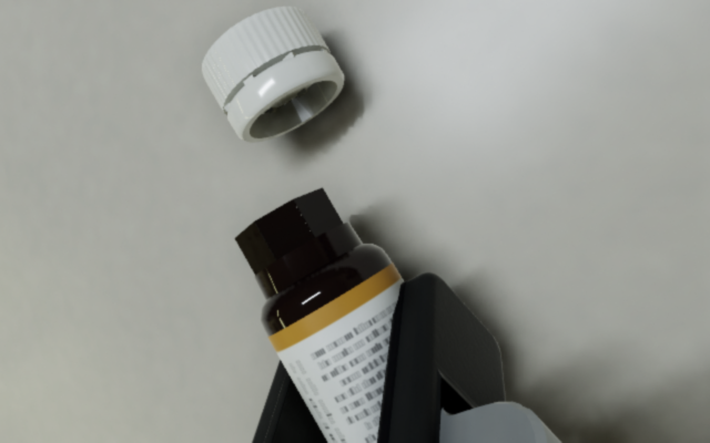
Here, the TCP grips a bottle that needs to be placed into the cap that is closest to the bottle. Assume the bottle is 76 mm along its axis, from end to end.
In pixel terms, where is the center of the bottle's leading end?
[281, 214]
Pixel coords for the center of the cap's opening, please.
[294, 110]
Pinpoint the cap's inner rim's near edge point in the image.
[288, 94]
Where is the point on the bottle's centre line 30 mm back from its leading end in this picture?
[371, 368]
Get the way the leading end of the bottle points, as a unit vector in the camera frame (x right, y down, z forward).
[-0.51, -0.86, 0.07]
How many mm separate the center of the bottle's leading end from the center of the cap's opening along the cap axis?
16.7 mm
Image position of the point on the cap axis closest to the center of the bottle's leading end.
[339, 187]
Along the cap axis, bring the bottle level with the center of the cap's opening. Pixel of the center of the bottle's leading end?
[233, 131]
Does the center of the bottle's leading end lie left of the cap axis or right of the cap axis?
Left
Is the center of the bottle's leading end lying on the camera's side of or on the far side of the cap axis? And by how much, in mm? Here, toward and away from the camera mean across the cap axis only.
Camera's side, 6.5 mm
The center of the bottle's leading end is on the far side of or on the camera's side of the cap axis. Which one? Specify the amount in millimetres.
Camera's side, 6.5 mm
